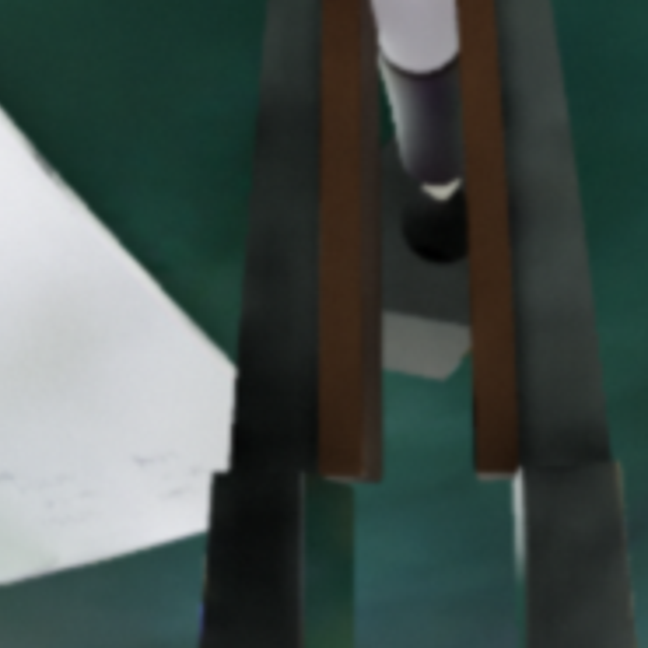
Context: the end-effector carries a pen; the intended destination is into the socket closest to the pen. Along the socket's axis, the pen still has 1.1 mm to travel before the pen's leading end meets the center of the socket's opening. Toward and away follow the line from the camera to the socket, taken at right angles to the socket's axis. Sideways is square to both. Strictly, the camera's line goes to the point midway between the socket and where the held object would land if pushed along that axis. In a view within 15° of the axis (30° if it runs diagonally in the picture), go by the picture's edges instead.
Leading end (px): (442, 197)
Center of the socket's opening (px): (442, 223)
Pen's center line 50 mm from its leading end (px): (424, 65)
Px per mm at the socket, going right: 6.8
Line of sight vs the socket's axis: 17°
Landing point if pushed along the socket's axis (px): (442, 199)
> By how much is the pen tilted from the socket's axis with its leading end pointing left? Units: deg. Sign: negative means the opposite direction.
-7
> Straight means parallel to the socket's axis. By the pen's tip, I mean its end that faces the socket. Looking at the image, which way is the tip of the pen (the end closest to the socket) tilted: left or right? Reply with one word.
right
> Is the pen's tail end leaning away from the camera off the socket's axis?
No
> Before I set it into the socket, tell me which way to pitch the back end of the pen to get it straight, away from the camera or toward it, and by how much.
Away from the camera by 4°
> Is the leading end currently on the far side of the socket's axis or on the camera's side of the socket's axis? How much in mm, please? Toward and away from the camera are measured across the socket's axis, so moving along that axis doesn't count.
Far side, 4 mm
